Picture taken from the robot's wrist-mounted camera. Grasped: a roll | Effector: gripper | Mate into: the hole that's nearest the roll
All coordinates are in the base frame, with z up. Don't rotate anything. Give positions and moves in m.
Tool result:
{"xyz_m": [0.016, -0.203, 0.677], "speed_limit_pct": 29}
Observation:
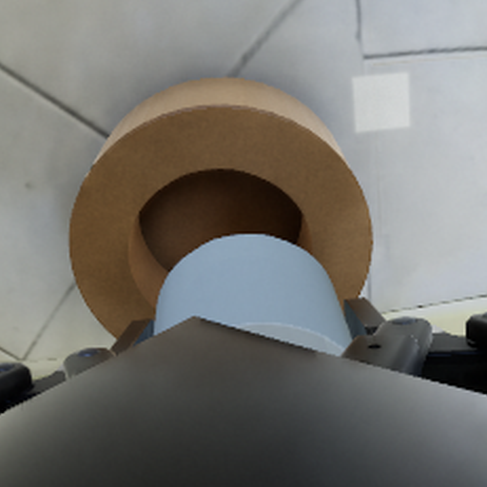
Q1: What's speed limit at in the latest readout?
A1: 29%
